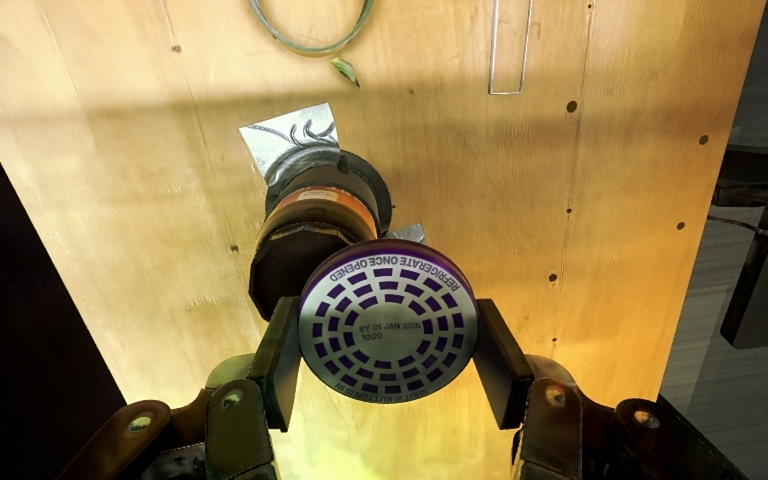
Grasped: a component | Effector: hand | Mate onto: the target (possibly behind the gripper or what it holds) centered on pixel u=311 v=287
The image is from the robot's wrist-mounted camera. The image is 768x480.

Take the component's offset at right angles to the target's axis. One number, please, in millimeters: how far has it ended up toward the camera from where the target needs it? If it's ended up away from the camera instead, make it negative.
+9.1 mm
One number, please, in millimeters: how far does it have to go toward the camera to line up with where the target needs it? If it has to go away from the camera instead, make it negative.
-9.1 mm
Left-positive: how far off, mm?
-32.2 mm
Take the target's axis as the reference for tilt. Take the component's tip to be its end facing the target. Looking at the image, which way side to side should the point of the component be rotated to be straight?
Left
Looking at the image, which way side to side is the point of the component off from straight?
Right
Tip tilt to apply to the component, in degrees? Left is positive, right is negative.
+4°
